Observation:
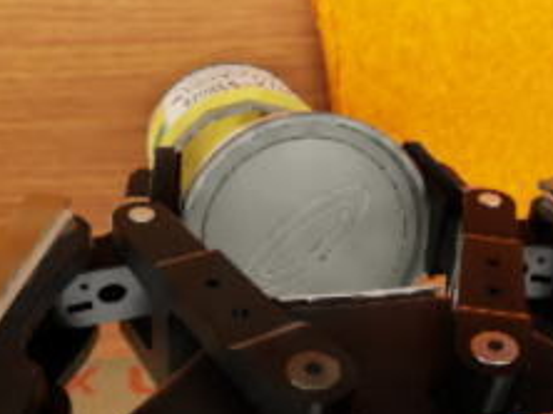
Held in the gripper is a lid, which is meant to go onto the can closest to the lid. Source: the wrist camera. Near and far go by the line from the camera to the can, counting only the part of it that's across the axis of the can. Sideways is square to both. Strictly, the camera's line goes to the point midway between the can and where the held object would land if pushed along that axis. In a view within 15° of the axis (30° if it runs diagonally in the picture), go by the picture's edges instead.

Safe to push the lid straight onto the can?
Not yet. Tilt the lid's rear end 11.5° to the far side, pivoting on its leading end. Shift the lid 7.3 mm left. Then slide it straight on.
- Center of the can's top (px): (250, 191)
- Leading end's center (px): (299, 229)
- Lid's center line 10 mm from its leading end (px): (306, 239)
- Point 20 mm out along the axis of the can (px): (263, 217)
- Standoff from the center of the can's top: 35.3 mm
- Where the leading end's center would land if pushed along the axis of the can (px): (271, 180)
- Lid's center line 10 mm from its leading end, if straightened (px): (308, 246)
